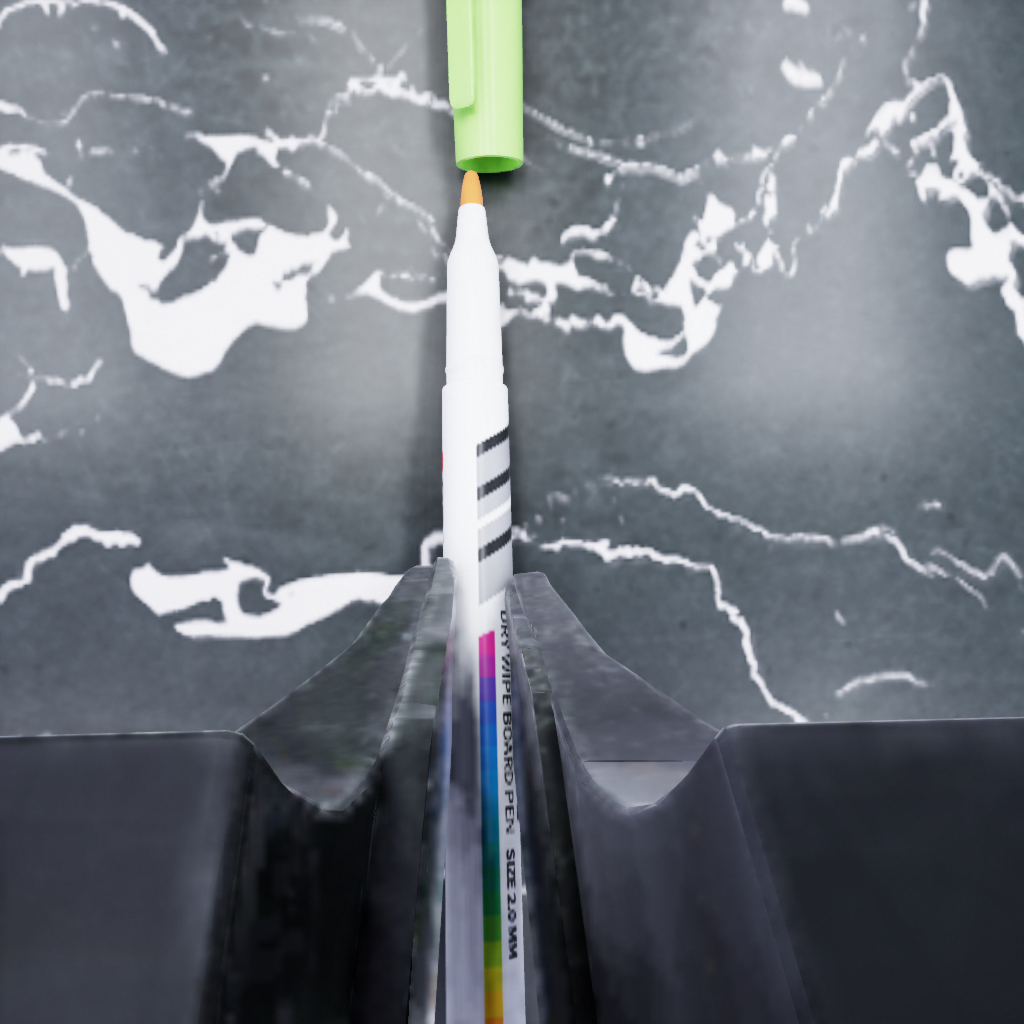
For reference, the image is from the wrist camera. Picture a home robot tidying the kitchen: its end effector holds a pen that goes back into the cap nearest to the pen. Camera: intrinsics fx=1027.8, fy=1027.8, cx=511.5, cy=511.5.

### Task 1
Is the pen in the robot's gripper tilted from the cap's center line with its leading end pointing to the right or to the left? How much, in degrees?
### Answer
0 degrees
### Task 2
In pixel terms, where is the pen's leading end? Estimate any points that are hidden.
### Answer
(471, 171)
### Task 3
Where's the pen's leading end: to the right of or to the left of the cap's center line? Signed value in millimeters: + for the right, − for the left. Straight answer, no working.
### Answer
-3.0
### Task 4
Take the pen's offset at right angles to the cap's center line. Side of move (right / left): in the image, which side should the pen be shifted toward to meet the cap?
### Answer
Right
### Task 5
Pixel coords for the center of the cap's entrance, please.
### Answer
(489, 164)
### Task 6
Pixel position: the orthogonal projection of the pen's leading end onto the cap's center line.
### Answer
(490, 176)
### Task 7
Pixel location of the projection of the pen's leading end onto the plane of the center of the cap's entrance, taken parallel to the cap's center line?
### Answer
(470, 159)
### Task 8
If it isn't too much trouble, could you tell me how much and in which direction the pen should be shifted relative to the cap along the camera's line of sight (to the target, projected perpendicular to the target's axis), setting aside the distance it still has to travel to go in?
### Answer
3.1 mm away from the camera
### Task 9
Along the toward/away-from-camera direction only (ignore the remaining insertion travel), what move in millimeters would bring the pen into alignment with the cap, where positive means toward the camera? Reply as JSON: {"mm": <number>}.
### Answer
{"mm": -3.1}
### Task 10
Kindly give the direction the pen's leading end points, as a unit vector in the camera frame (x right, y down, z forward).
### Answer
[-0.02, -0.98, 0.20]
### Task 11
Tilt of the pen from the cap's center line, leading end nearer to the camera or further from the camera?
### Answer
Further
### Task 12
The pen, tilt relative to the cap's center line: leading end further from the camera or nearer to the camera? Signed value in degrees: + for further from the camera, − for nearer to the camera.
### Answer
16
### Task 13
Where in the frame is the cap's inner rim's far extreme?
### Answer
(489, 172)
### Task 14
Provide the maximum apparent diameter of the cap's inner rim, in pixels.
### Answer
58 px
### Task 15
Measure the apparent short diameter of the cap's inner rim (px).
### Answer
15 px
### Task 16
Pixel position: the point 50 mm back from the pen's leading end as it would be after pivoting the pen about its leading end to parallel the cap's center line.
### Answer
(480, 488)
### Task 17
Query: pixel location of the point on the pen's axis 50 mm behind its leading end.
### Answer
(476, 480)
